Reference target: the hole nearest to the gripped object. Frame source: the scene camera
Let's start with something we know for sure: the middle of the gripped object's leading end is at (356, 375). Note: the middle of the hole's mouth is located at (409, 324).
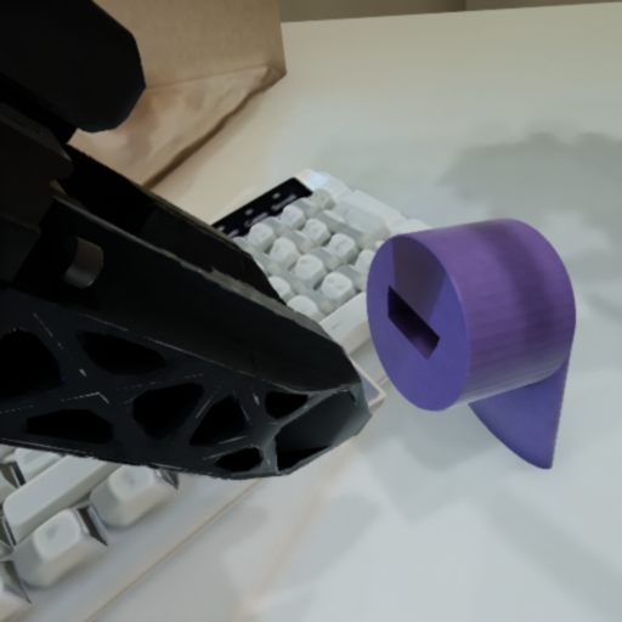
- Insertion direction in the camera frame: [0.91, -0.19, 0.37]
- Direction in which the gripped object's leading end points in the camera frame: [0.84, -0.42, 0.33]
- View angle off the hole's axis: 58.9 deg
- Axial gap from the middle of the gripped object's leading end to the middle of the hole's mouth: 23.3 mm
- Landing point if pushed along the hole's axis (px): (440, 353)
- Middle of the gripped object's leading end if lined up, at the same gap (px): (330, 342)
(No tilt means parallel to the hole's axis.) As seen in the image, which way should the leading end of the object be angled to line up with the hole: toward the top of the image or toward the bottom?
bottom
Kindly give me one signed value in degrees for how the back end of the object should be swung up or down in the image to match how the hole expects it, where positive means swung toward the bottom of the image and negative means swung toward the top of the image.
-13.9°
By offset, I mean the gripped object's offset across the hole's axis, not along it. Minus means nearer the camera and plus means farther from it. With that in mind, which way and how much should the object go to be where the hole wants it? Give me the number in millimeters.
+10.5 mm
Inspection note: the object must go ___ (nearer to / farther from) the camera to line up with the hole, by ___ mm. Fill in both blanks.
Farther from, 10.5 mm
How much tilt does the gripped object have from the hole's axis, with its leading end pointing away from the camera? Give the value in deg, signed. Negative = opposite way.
-2.9
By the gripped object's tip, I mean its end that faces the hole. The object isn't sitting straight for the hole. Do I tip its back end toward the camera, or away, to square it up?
Toward
